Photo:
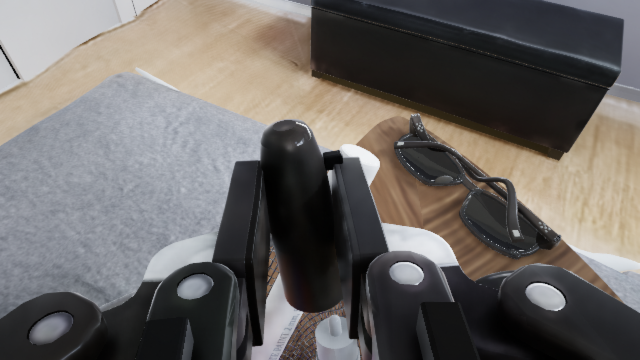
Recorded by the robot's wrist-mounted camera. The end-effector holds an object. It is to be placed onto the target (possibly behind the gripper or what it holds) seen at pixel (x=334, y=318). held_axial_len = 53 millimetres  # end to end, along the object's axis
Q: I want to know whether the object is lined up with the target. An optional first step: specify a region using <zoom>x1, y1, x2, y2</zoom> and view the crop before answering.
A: <zoom>220, 180, 380, 340</zoom>
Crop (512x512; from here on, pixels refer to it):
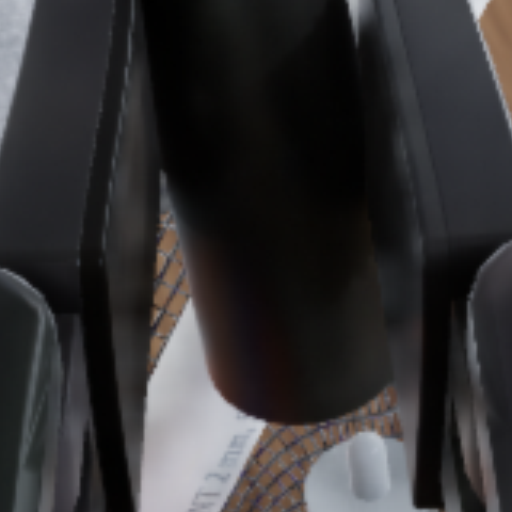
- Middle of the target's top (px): [367, 443]
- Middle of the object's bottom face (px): [306, 343]
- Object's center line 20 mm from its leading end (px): [275, 177]
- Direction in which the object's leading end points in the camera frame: [0.13, 0.83, 0.55]
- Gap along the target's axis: 23 mm
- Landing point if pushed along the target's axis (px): [311, 457]
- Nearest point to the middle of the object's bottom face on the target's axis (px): [369, 329]

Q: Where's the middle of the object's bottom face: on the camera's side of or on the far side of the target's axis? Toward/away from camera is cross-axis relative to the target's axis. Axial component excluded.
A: Camera's side

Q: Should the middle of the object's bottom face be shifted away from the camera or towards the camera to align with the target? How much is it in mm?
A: 1 mm away

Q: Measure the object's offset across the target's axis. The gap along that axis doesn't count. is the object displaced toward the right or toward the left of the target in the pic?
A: toward the left

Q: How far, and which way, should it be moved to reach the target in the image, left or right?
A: 6 mm right

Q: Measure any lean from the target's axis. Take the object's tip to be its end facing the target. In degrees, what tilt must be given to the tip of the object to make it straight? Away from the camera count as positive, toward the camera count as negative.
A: +13°

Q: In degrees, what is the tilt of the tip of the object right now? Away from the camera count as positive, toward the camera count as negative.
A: -13°

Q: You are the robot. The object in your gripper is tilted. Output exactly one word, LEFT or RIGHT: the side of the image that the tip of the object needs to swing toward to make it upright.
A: LEFT

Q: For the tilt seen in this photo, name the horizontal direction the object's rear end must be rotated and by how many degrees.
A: Right, 6°
